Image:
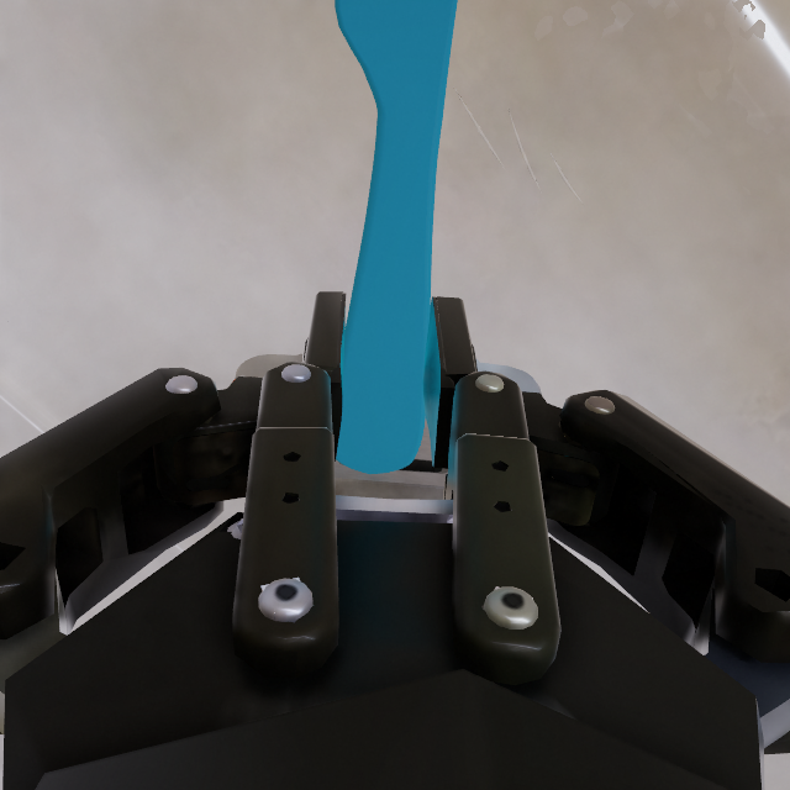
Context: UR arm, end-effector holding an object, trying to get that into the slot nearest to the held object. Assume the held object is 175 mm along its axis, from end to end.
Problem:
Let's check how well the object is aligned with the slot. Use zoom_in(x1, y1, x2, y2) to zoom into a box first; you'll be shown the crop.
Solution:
zoom_in(170, 170, 570, 570)
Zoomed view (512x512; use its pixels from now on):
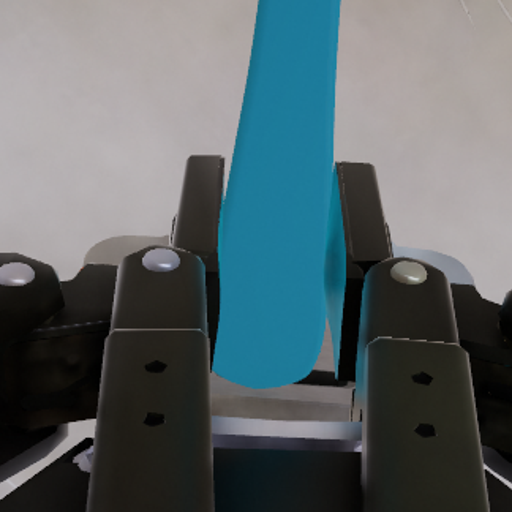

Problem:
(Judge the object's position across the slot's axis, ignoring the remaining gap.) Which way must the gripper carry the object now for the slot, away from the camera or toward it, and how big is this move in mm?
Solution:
Away from the camera, 8.8 mm.

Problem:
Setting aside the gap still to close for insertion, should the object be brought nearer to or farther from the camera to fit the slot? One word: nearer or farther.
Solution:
farther

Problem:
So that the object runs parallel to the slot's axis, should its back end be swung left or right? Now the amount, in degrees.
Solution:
Left, 1°

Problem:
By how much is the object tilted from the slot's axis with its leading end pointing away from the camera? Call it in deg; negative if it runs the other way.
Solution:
14
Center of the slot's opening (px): [285, 375]
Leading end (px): [257, 382]
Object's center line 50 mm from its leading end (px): [281, 158]
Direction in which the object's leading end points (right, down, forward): [-0.10, 0.83, 0.55]
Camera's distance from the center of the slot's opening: 21.8 cm
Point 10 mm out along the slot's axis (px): [289, 330]
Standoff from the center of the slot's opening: 1.6 mm
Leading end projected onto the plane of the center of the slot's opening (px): [256, 389]
